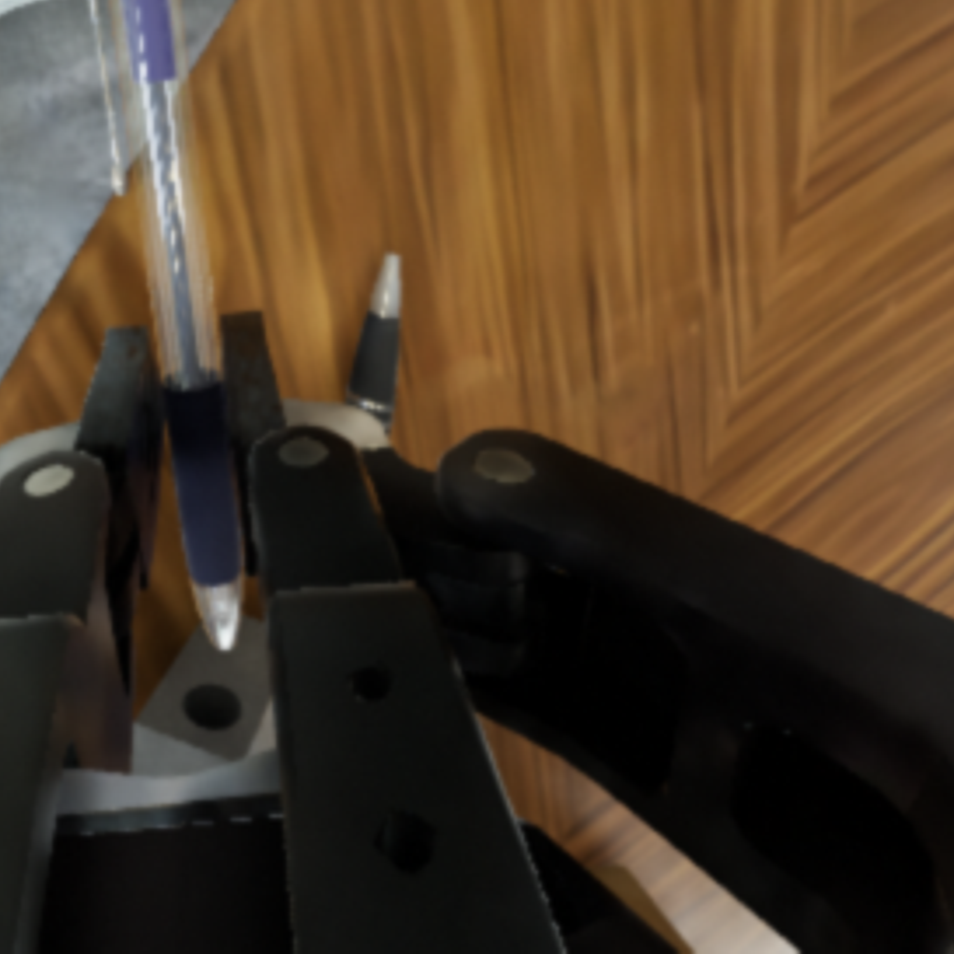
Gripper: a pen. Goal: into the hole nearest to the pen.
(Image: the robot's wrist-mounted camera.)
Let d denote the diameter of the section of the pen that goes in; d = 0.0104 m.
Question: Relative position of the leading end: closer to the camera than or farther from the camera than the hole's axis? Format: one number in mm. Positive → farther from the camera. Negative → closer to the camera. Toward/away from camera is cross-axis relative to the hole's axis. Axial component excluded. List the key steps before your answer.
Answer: Leading end at x=224, y=642, hole at x=212, y=706
Gap along the axis ≈ 11.3 mm
Pushed straight in, it lands at x=219, y=694
Its miss has a component of 12.0 px farther from the camera
Scale that way ≈ 4.0 px/mm
Offset = 12.0 / 4.0 = 3.0 mm
Final answer: 3.0

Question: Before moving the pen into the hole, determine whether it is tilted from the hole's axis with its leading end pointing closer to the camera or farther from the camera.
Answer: farther

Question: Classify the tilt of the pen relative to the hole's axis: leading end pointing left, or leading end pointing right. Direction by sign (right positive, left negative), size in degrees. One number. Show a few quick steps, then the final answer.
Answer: Leading end at x=224, y=642
50 mm back along its center line: x=195, y=408
If it were straight, that would be at x=250, y=388
The difference has a component of 50.4 px left
At about 5.87 px/mm, that's 50.4 / 5.87 = 8.6 mm
Its tail end leans asin(8.6 / 50) = 10° that way, so its leading end points right
Final answer: 10
